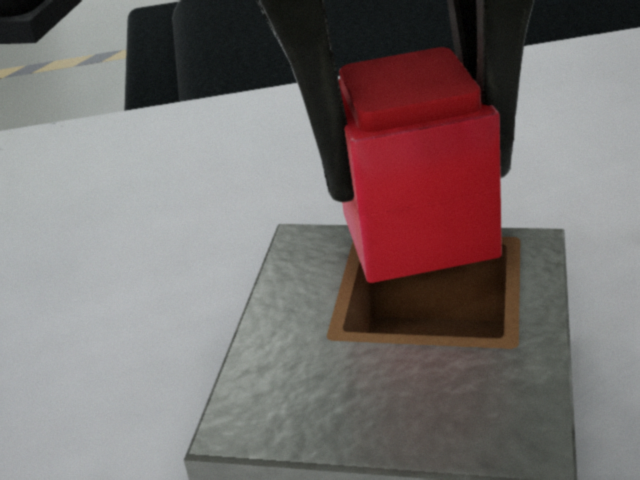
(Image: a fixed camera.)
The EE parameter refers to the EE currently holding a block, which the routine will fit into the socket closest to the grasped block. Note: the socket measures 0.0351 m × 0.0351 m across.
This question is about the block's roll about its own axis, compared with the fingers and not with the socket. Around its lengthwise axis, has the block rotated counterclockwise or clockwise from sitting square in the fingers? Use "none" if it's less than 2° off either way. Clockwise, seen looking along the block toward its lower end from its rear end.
Counterclockwise

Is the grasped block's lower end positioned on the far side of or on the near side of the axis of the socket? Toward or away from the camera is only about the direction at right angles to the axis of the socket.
Far side

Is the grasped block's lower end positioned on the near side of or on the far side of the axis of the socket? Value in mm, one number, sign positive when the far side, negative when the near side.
13.1

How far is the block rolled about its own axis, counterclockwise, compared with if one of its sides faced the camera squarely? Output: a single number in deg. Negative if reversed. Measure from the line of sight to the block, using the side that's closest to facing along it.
12

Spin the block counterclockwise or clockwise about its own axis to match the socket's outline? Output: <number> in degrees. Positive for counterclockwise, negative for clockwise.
-20

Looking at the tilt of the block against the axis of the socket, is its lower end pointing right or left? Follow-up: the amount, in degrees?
Right, 1°

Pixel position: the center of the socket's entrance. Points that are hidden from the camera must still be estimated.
(428, 285)

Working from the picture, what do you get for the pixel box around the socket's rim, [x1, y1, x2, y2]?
[341, 241, 507, 338]

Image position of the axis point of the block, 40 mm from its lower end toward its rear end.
(406, 80)

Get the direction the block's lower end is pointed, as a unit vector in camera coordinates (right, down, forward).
[0.12, 0.82, 0.56]

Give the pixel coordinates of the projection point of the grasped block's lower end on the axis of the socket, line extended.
(427, 265)

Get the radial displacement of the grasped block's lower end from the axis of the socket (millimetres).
13.2 mm
